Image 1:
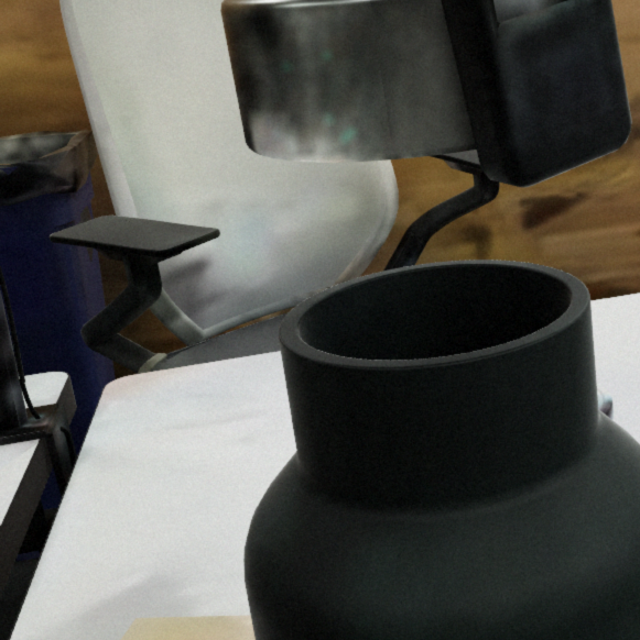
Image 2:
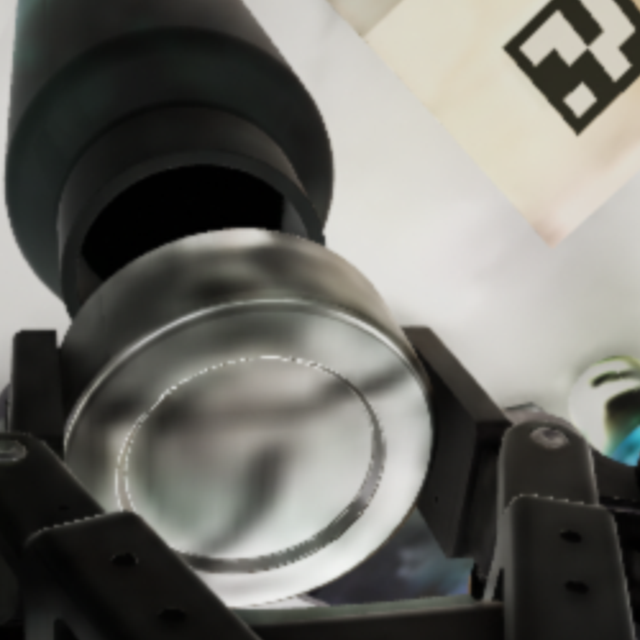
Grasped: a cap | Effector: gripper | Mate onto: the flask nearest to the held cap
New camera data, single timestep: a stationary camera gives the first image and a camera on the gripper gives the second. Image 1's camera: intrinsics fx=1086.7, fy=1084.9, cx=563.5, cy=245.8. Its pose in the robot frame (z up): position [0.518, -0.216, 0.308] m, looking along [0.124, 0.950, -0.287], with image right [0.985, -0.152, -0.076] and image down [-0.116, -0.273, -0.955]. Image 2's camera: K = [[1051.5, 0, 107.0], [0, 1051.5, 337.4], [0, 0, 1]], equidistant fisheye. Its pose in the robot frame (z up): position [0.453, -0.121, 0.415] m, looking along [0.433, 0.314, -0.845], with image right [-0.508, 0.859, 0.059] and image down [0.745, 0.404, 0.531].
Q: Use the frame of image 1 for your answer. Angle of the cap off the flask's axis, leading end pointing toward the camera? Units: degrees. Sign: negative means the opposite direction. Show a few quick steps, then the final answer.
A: If it were straight, the cap would be seen about 81° from end-on
It's seen about 80° from end-on
Its rear end leans 81 - 80 = 1° toward the camera, so its leading end points away from the camera
Final answer: -1
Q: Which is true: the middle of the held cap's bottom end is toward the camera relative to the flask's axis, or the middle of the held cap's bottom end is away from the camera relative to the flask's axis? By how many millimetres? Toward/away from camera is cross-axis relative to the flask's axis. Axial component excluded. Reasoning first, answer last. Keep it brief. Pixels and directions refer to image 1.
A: Image 1: leading end at [435, 119], flask at [435, 305]
Image 2: leading end at [228, 389], flask at [195, 275]
Let g be the gap along the axis, d the offset away from image 1's camera, and s the offset to the right in image 1
s ≈ 3.3 mm
In image 1 it looks 28.5 mm out along the axis: 0.94 g + 0.33 d = 28.5
In image 2 it looks 0.3 mm across the axis (right is positive): 0.68 d - 0.73 s = 0.3
Solving: g = 28.9 mm, d = 4.0 mm
Final answer: 4.0 mm away
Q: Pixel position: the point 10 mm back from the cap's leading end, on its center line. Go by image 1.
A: [426, 54]
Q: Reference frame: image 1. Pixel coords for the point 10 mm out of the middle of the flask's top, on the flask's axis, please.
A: [428, 245]
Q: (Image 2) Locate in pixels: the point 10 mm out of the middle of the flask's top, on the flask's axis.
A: [203, 303]
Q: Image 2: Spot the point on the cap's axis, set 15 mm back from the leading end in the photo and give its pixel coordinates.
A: [245, 445]
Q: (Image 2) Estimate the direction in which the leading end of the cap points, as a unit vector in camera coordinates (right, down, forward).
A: [-0.07, -0.51, 0.86]
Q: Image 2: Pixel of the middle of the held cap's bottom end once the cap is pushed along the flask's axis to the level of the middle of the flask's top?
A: [204, 298]
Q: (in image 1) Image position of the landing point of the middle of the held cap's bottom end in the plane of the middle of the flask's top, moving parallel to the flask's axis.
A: [455, 295]
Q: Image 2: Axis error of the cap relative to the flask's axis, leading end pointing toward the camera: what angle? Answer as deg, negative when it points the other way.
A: -1
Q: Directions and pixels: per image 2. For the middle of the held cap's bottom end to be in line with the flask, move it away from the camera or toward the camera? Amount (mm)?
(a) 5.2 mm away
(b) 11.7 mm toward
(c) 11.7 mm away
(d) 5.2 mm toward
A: d
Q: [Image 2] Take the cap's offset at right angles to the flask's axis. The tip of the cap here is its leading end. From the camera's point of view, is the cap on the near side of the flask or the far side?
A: The far side.
